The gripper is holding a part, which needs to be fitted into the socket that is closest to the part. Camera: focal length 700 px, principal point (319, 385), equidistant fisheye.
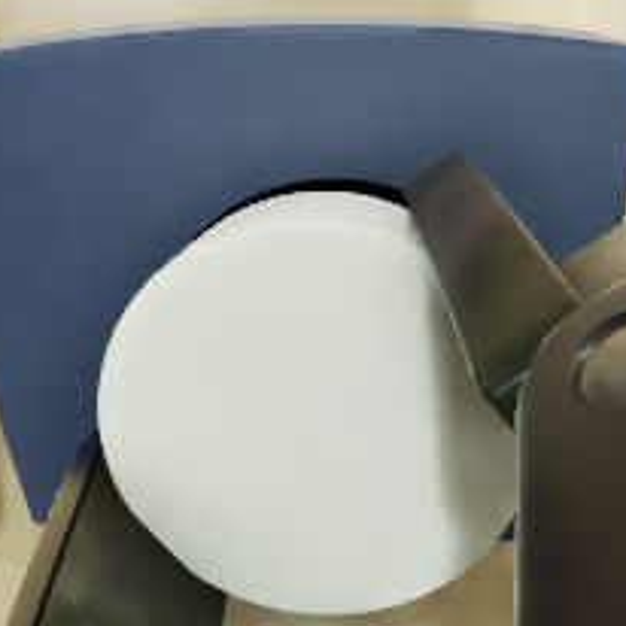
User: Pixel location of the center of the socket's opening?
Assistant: (336, 354)

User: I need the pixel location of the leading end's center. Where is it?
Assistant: (327, 379)

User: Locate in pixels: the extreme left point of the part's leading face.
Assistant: (147, 364)

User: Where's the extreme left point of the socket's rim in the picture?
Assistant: (158, 345)

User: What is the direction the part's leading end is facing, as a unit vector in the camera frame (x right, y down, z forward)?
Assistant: [0.11, -0.40, 0.91]

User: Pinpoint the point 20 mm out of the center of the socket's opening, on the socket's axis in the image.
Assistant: (331, 455)

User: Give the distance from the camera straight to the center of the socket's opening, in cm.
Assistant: 8.7 cm

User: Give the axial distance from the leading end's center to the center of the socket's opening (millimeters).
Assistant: 6.1

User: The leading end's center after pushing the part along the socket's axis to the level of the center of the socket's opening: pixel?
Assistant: (328, 352)

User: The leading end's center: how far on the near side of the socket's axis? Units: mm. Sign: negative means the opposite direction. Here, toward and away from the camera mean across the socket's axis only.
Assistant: 0.2

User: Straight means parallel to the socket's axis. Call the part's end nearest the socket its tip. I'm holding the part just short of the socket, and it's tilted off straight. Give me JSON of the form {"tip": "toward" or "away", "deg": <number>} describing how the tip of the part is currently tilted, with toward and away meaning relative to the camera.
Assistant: {"tip": "away", "deg": 9.2}

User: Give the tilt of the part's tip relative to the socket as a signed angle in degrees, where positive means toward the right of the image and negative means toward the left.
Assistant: +4.1°

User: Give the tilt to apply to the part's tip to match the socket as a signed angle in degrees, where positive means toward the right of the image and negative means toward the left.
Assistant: -4.1°
